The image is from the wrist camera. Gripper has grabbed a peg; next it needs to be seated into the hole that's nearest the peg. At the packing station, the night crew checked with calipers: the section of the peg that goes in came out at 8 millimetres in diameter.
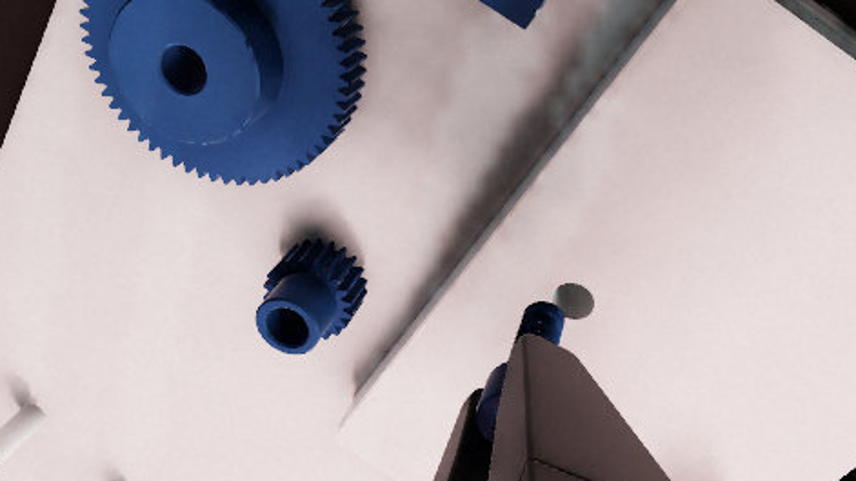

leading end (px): x=544, y=317
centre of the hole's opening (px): x=572, y=301
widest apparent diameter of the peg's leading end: 42 px
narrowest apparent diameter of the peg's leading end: 34 px
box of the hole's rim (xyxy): [552, 283, 593, 319]
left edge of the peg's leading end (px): x=523, y=311
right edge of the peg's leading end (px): x=564, y=323
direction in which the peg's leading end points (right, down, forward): [0.19, -0.37, 0.91]
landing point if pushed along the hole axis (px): x=558, y=270
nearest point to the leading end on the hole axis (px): x=560, y=351
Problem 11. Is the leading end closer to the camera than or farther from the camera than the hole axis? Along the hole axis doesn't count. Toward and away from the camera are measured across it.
closer
